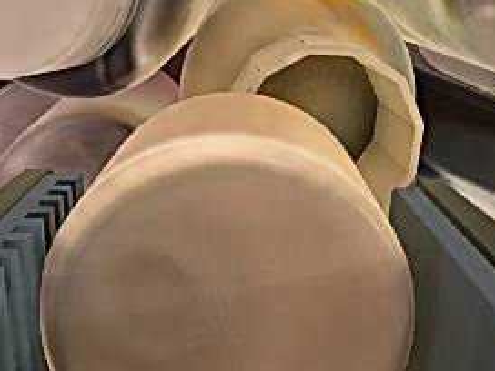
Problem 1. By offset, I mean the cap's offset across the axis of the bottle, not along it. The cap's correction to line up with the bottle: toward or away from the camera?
Toward
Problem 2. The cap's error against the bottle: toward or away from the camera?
Away
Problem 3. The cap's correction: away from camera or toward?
Toward the camera.
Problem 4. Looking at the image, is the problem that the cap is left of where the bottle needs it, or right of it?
It's left of it.
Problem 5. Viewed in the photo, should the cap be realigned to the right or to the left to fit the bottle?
Right
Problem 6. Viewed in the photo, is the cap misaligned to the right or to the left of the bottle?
Left
